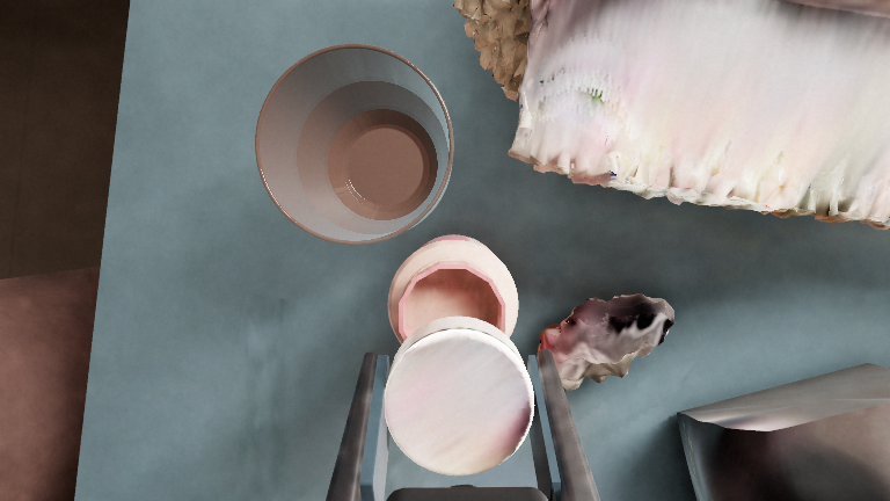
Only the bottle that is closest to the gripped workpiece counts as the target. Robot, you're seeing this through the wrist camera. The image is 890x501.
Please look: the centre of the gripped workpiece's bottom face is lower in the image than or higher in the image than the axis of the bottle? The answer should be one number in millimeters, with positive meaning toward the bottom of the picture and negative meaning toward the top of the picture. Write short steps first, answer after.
Leading end at [457, 381], bottle at [452, 317]
Gap along the axis ≈ 11.2 mm
Pushed straight on, it lands at [457, 371]
Its miss has a component of 53.6 px toward the bottom of the picture
Scale that way ≈ 3.08 px/mm
Offset = 53.6 / 3.08 = 17.4 mm
Answer: 17.4
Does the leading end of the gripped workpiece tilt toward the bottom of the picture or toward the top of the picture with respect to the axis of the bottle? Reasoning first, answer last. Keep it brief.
Leading end at [457, 381]
10 mm back along its center line: [458, 393]
If it were straight, that would be at [457, 391]
The difference has a component of 2.4 px toward the bottom of the picture
At about 3.45 px/mm, that's 2.4 / 3.45 = 0.7 mm
Its back end leans asin(0.7 / 10) = 4° that way, so its leading end points toward the top of the picture
Answer: up
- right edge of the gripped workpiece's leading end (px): [525, 381]
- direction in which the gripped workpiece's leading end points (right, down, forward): [0.00, -0.13, 0.99]
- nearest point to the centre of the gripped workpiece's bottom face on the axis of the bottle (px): [452, 324]
